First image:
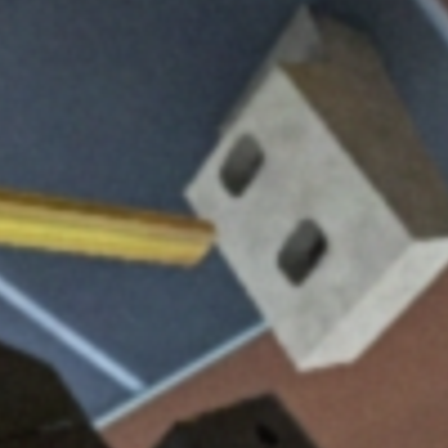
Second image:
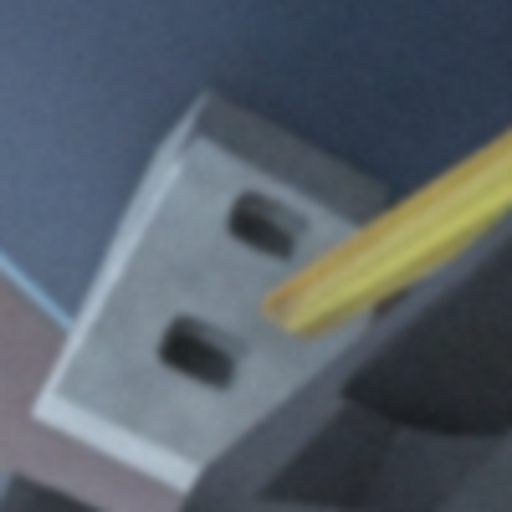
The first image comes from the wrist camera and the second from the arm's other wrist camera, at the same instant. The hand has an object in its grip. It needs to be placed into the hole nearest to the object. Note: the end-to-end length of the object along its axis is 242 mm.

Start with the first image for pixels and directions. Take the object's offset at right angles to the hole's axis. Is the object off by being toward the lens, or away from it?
Toward the lens, 3.4 mm.

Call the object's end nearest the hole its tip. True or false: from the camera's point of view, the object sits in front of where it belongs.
True

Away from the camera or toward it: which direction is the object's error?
Toward the camera.

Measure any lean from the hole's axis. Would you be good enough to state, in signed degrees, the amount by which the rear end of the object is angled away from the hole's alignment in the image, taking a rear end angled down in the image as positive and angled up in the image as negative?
-9°

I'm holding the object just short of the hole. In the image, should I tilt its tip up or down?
Up

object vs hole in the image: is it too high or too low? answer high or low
high

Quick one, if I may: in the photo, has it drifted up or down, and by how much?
Up, 3.6 mm
